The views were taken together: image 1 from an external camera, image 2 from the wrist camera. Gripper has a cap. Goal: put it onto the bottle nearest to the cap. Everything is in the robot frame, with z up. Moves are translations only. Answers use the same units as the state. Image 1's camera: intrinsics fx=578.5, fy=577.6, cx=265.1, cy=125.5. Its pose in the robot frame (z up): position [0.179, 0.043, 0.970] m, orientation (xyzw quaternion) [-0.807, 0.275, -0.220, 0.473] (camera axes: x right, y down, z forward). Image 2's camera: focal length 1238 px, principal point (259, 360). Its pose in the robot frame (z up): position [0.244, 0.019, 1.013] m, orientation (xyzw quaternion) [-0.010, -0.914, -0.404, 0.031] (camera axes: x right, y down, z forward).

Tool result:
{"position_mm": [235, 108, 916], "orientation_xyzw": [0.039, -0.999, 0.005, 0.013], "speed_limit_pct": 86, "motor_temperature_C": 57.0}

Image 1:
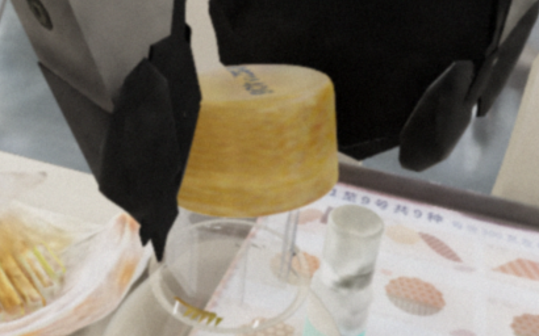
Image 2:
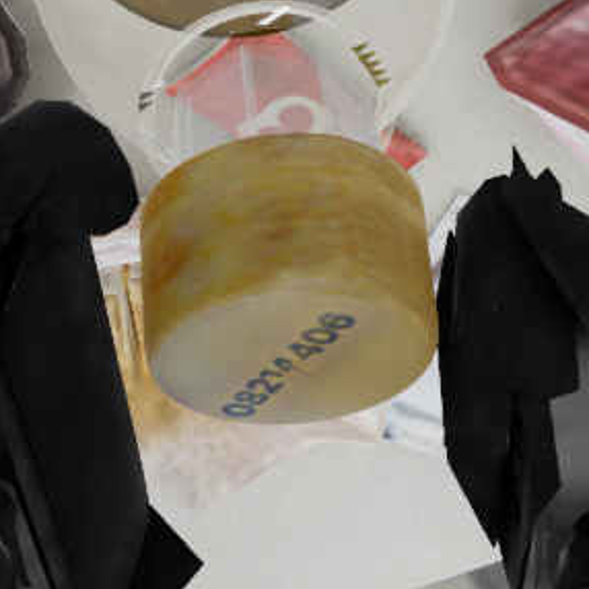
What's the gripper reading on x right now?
235
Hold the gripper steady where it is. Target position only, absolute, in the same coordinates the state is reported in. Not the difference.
[235, 108, 916]
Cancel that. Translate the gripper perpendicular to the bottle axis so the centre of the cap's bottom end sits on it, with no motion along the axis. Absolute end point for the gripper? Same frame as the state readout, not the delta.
[235, 111, 916]
